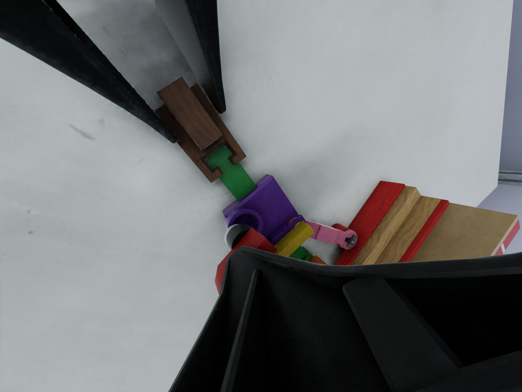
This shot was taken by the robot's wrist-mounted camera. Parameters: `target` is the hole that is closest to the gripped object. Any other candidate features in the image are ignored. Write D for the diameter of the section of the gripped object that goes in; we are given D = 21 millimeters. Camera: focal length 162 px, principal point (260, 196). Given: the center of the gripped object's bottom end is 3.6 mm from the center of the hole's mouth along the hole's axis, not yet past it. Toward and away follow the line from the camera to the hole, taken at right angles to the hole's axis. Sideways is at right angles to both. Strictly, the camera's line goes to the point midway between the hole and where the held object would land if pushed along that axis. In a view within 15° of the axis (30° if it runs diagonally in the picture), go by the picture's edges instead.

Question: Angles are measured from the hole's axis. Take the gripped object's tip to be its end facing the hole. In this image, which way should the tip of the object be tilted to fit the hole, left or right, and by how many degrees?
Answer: Right, 8 degrees
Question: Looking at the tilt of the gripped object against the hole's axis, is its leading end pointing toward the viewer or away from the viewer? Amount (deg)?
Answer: Away, 2 degrees
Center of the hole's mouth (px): (246, 226)
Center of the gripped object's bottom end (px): (235, 234)
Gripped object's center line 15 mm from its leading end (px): (240, 241)
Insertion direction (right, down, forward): [-0.34, -0.23, 0.91]
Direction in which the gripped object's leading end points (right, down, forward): [-0.44, -0.13, 0.89]
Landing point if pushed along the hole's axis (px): (234, 233)
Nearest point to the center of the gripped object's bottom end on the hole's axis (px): (247, 228)
